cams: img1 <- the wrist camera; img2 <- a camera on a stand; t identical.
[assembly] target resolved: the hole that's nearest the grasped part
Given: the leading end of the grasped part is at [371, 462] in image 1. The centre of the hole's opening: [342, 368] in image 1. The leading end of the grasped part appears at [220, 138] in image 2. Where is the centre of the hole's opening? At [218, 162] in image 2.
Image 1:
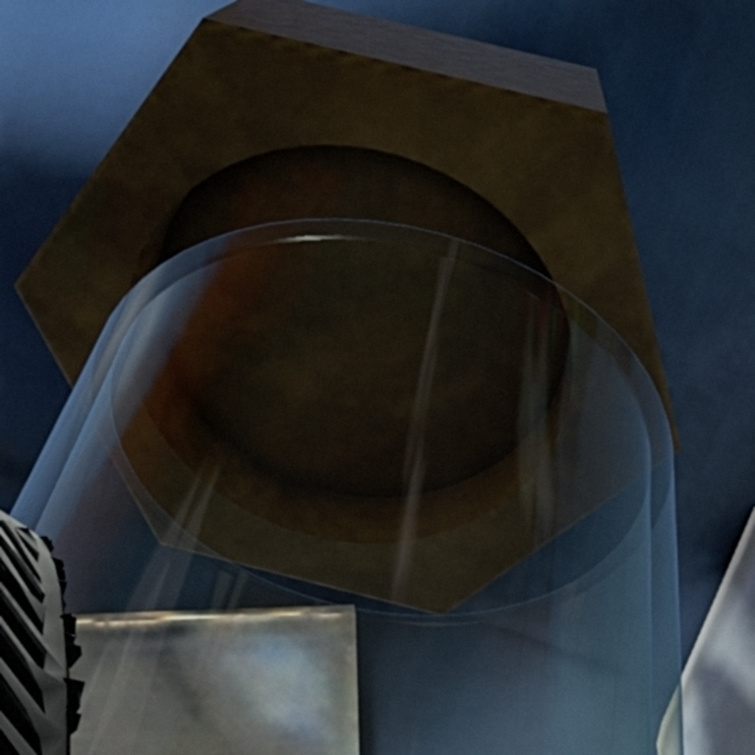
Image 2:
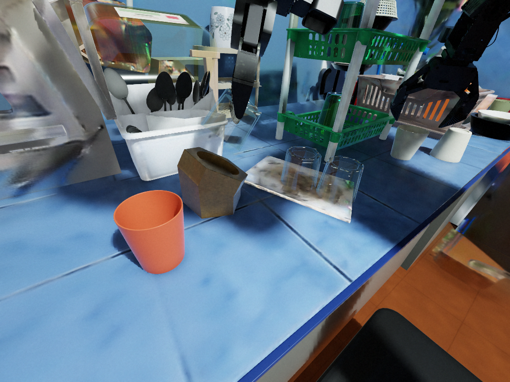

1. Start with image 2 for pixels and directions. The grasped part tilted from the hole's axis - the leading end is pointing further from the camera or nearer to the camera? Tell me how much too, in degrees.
nearer, 10°
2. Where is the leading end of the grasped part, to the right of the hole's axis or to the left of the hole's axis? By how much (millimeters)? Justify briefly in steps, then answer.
Leading end at [220, 138], hole at [218, 162]
Gap along the axis ≈ 39.1 mm
Pushed straight in, it lands at [210, 159]
Its miss has a component of 8.9 px to the left
Scale that way ≈ 0.61 px/mm
Offset = 8.9 / 0.61 = 14.6 mm
Final answer: left, 14.6 mm
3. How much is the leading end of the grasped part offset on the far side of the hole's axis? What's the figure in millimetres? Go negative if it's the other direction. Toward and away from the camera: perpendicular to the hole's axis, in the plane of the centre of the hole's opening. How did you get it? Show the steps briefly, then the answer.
Image 2: leading end at [220, 138], hole at [218, 162]
Image 1: leading end at [371, 462], hole at [342, 368]
Let g be the gap along the axis, d the offset away from image 2's camera, and s the offset to the right in image 2
s ≈ -14.7 mm
In image 2 it looks 37.2 mm out along the axis: 0.97 g + 0.26 d + 0.01 s = 37.2
In image 1 it looks 7.8 mm across the axis (right is positive): 0.78 d - 0.63 s = 7.8
Solving: g = 39.0 mm, d = -1.9 mm
Final answer: -1.9
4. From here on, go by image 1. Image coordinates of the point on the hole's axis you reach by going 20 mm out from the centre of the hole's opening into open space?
[318, 433]
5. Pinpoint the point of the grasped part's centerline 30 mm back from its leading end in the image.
[322, 674]
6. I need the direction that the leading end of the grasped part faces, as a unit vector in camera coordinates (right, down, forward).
[0.17, -0.68, 0.72]
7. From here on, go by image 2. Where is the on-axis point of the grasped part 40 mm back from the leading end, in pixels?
[234, 117]
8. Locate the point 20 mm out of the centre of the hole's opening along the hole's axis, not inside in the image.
[223, 152]
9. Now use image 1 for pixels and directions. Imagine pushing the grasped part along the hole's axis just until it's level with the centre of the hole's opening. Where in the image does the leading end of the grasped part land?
[409, 324]
